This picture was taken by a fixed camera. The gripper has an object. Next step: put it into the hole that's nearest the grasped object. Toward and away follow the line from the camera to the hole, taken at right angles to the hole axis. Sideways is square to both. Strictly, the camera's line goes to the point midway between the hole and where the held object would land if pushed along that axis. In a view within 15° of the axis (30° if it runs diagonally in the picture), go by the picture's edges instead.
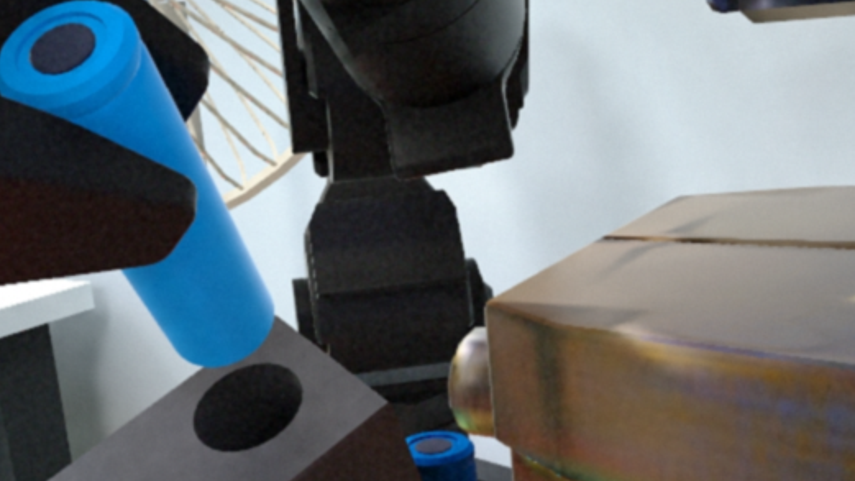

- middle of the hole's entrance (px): (247, 405)
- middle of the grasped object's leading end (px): (224, 323)
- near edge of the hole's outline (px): (265, 442)
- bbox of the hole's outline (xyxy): [193, 363, 302, 451]
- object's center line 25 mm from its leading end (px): (155, 207)
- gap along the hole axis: 13.7 mm
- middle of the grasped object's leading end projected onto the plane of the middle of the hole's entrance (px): (259, 392)
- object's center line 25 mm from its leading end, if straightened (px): (148, 172)
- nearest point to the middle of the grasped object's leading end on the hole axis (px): (211, 336)
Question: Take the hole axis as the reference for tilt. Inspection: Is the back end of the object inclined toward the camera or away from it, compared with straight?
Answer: The back end is inclined 15° toward the camera.
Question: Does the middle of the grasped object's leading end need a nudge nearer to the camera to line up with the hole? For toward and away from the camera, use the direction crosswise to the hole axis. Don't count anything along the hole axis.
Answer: yes
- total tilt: 15 degrees
